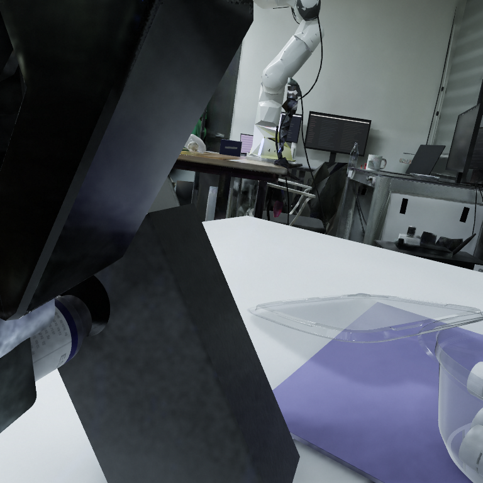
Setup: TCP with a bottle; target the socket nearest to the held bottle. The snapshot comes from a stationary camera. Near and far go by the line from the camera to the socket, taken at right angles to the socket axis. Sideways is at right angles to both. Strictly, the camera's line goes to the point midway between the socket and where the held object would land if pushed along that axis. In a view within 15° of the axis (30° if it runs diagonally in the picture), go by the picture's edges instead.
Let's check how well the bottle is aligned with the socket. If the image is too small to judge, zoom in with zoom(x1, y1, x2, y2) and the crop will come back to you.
zoom(10, 230, 150, 370)
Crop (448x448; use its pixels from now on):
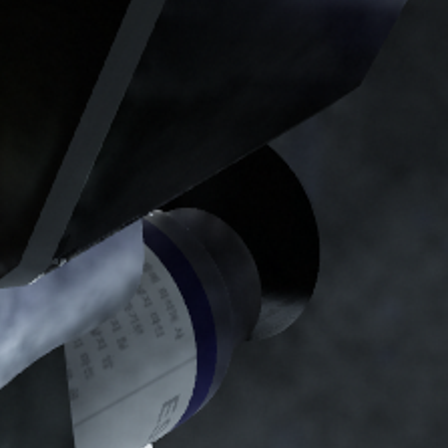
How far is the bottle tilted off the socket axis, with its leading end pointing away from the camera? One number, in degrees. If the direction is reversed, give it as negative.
-1
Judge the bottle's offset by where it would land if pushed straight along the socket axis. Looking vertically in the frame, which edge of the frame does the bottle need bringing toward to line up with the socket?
The top edge
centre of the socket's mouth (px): (223,233)
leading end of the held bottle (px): (199,280)
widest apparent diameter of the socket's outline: 228 px
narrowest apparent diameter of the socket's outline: 176 px
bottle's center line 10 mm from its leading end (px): (127,316)
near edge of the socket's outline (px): (305,193)
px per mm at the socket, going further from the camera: 7.2
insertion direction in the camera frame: [0.32, -0.18, 0.93]
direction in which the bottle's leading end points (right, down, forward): [0.34, -0.19, 0.92]
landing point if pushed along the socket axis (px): (230,265)
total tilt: 1°
